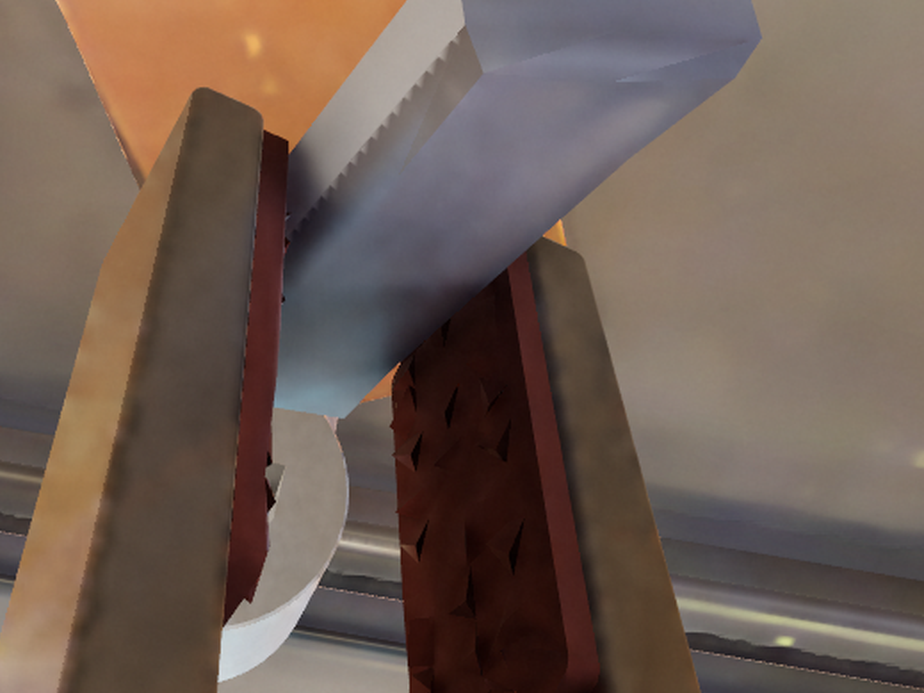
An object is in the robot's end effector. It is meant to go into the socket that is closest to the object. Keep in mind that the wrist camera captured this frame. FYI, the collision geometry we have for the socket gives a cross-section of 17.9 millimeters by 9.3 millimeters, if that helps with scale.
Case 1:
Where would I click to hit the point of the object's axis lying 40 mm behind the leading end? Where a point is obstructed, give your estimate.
[516, 101]
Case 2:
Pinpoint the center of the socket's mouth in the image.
[205, 483]
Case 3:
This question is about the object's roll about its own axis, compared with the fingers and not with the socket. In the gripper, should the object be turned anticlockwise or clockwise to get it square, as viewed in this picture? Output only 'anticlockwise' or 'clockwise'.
clockwise
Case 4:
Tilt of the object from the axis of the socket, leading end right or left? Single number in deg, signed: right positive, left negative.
-17
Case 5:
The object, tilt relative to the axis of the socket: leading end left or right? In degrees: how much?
left, 17°
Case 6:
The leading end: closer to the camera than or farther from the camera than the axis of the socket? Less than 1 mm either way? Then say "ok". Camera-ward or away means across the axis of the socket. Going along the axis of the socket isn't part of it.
closer
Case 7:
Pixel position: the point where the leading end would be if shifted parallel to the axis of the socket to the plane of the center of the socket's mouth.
[217, 544]
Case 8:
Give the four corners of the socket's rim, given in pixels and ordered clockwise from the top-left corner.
[143, 430], [285, 465], [268, 537], [122, 502]
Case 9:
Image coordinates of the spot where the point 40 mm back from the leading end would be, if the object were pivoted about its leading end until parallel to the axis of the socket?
[320, 117]
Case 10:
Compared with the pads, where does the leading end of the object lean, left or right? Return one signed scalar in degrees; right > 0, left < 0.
0
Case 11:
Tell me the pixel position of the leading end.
[258, 372]
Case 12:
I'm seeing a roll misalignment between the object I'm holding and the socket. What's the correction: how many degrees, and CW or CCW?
15° CW
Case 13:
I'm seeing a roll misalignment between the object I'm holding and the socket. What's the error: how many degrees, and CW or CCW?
15° CCW
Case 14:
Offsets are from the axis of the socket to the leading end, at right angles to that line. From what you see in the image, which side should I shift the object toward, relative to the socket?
The left
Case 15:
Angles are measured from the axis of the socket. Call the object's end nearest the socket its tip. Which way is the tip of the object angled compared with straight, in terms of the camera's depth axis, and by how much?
Toward the camera, 8°
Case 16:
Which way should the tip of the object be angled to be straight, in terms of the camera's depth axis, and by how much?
Away from the camera, 8°
